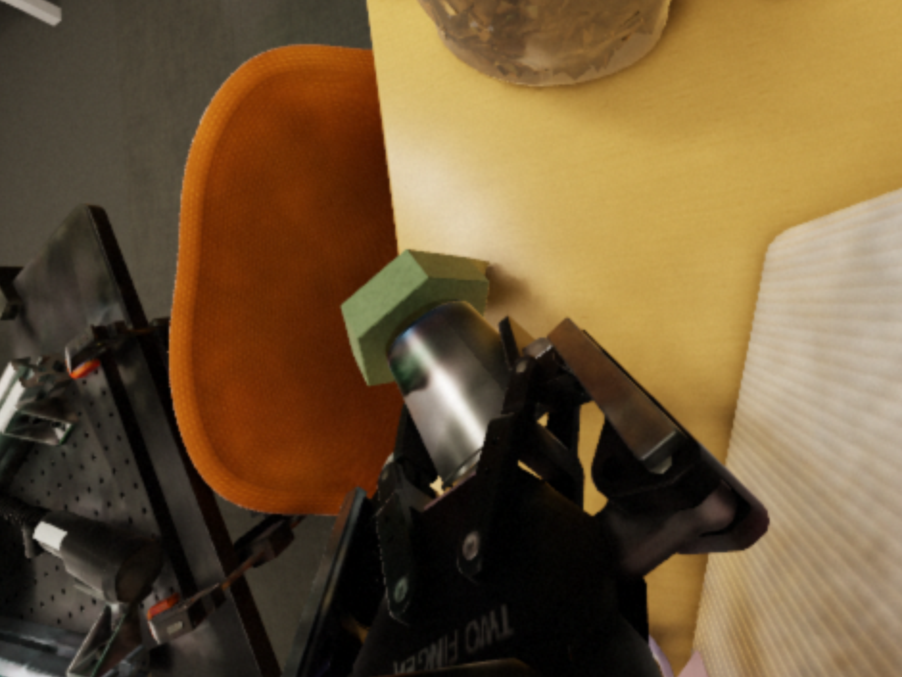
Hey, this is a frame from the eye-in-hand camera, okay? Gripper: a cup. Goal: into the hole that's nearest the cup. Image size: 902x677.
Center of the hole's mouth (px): [429, 334]
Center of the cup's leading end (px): [429, 333]
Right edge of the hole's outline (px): [467, 307]
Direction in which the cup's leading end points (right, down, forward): [-0.55, -0.68, 0.48]
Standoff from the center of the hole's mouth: 0.0107 m
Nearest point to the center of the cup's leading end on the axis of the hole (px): [438, 348]
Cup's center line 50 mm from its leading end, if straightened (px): [483, 412]
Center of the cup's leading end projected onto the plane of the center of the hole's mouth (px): [419, 319]
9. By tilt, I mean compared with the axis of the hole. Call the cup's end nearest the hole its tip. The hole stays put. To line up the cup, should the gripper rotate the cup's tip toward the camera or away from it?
Rotate the tip 10° away from the camera.
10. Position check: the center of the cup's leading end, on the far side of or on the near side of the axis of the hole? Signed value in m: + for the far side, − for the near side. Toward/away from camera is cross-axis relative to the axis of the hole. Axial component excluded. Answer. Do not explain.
-0.0187
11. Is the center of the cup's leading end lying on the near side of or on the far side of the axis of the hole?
Near side
